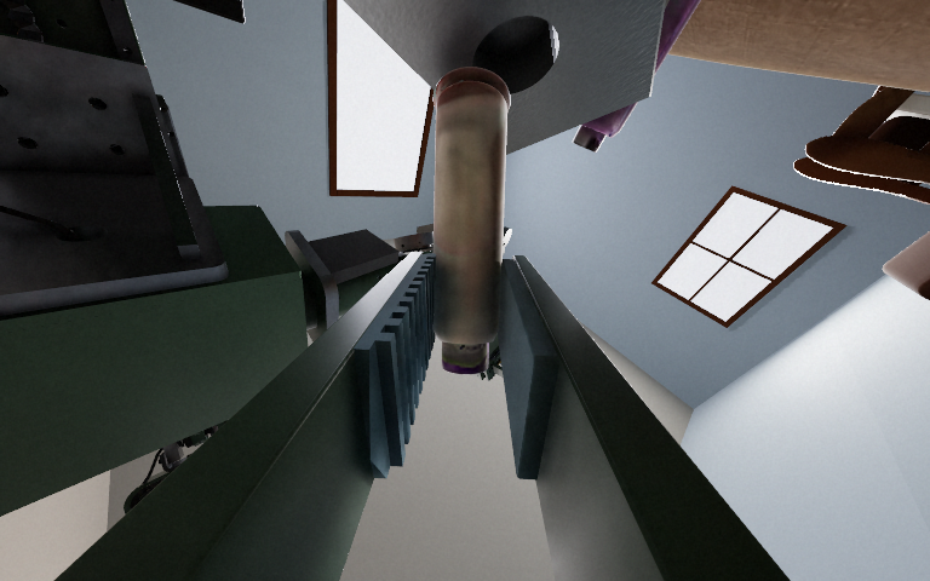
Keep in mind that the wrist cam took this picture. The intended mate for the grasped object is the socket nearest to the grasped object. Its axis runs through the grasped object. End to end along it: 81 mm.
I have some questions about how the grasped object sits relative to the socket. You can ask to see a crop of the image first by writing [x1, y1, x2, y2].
[310, 10, 740, 440]
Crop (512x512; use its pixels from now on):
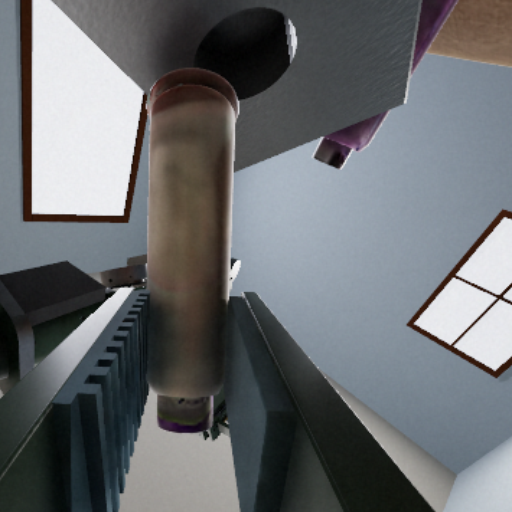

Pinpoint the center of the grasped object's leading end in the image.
(193, 105)

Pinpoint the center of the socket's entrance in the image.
(243, 61)

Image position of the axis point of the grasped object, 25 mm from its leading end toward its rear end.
(190, 202)

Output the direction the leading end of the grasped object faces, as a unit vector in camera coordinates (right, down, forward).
[0.03, -1.00, 0.02]

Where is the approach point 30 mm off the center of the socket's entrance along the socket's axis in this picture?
(259, 179)

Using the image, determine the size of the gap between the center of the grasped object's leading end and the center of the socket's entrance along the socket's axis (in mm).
8.0

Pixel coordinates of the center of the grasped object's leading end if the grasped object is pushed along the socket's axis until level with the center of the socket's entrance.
(189, 75)

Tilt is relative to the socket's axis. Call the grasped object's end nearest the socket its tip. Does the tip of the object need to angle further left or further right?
Further left

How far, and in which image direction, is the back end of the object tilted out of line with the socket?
9° to the left

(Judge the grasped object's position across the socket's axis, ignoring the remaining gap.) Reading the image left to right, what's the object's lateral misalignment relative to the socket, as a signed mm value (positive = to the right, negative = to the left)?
-13.8 mm

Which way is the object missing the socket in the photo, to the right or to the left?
It's missing it to the left.
